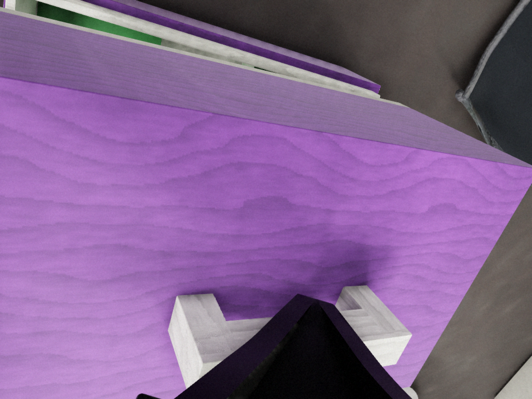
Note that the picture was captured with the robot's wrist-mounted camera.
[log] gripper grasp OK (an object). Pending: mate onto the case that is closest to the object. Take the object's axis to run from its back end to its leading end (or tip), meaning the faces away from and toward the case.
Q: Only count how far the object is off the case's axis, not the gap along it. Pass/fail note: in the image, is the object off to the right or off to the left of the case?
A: Off to the right

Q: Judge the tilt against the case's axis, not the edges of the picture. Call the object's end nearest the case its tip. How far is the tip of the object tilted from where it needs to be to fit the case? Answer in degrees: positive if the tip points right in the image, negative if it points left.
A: -13°

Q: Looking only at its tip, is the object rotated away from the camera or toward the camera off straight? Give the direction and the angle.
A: Toward the camera, 5°

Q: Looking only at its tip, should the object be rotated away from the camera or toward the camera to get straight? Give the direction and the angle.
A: Away from the camera, 5°

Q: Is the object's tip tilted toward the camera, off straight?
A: Yes.

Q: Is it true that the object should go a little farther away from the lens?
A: No

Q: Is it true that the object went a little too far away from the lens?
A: Yes
